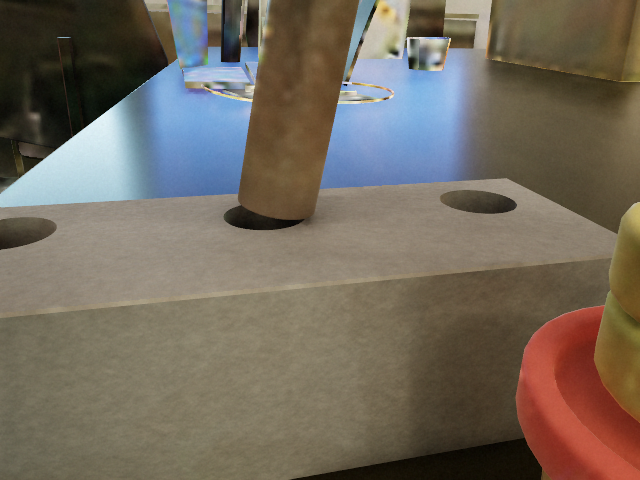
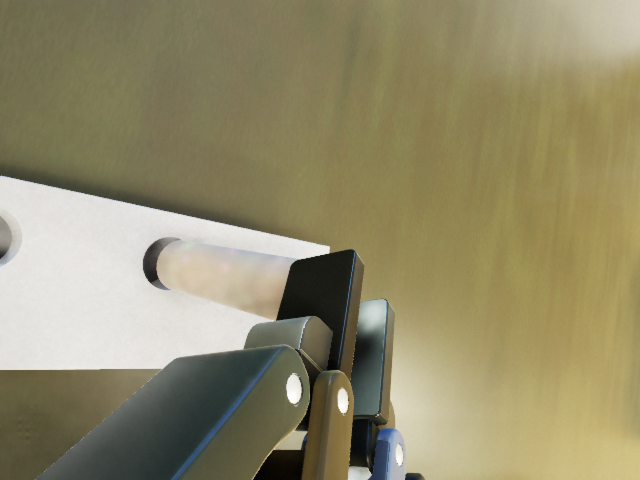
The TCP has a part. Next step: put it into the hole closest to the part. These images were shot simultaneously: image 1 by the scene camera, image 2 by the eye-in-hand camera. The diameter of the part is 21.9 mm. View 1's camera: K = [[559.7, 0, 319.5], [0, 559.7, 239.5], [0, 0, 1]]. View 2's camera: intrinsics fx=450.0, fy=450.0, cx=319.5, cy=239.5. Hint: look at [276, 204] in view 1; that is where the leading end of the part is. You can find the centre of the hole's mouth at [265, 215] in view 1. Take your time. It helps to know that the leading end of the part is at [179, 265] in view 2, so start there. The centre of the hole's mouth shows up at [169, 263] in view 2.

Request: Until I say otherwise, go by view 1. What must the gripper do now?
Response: Swing the part's back end 10 degrees left, pivoting on its leading end. Shift the part 3.3 mm left. Then push it straight in.
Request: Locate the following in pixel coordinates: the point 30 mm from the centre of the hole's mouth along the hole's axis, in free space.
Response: [262, 107]
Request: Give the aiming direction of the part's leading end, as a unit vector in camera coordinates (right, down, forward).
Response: [-0.20, 0.90, 0.39]
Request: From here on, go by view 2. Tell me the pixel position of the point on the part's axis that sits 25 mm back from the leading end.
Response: [214, 273]
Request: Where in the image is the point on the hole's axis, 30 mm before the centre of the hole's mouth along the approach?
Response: [199, 266]
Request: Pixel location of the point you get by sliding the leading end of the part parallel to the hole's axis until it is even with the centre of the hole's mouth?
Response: [177, 264]
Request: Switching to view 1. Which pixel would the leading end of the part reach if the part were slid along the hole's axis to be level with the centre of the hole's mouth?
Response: [276, 214]
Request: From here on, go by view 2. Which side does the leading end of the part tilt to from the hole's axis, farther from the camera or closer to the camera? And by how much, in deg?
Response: 10 degrees closer
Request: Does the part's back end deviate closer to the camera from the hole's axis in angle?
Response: no
